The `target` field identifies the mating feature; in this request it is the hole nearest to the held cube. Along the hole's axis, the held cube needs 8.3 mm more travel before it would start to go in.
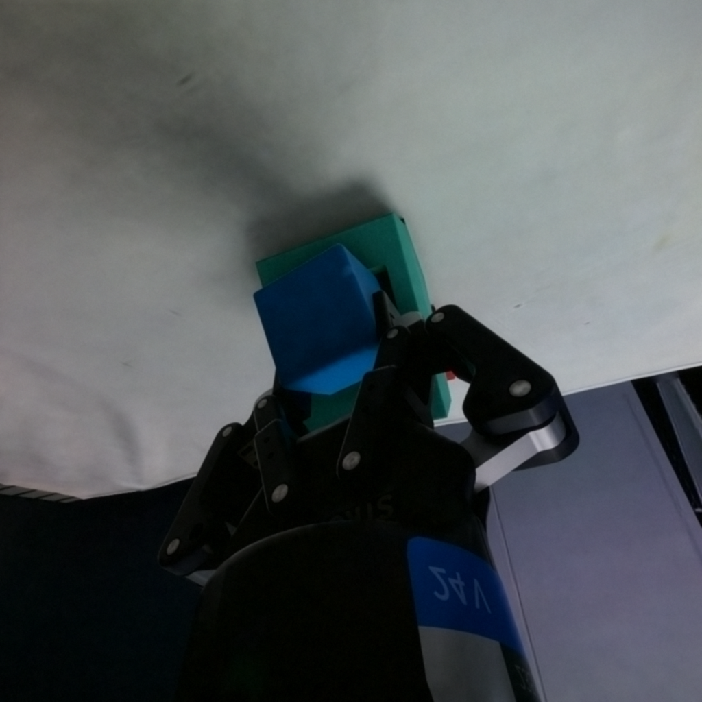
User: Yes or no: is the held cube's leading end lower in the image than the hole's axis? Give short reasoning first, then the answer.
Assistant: Leading end at (352, 336), hole at (354, 321)
Gap along the axis ≈ 8.3 mm
Pushed straight in, it lands at (357, 334)
Its miss has a component of 14.0 px toward the bottom of the picture
Scale that way ≈ 1.76 px/mm
Offset = 14.0 / 1.76 = 8.0 mm
Answer: yes

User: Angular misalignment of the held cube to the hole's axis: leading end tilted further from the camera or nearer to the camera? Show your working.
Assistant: Leading end at (352, 336)
30 mm back along its center line: (329, 324)
If it were straight, that would be at (334, 341)
The difference has a component of 2.5 px further from the camera
At about 1.95 px/mm, that's 2.5 / 1.95 = 1.3 mm
Its rear end leans asin(1.3 / 30) = 2° that way, so its leading end points nearer to the camera
Answer: nearer

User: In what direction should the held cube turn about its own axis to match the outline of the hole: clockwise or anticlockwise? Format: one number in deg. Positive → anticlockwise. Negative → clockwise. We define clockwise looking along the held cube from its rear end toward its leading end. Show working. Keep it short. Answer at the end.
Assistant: Across its leading end, its midline runs from (315, 355) to (392, 315)
Matched to the hole, that would run from (313, 347) to (395, 324)
So it's rolled about 11° anticlockwise
Answer: -11

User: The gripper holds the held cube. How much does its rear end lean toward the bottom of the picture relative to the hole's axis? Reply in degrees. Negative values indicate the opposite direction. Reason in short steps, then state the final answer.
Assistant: Leading end at (352, 336)
30 mm back along its center line: (329, 324)
If it were straight, that would be at (334, 341)
The difference has a component of 17.6 px toward the top of the picture
At about 2.08 px/mm, that's 17.6 / 2.08 = 8.5 mm
Its rear end leans asin(8.5 / 30) = 16° that way, so its leading end points toward the bottom of the picture
Answer: -16
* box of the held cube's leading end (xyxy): [302, 276, 411, 395]
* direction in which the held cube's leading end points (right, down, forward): [0.39, 0.15, 0.91]
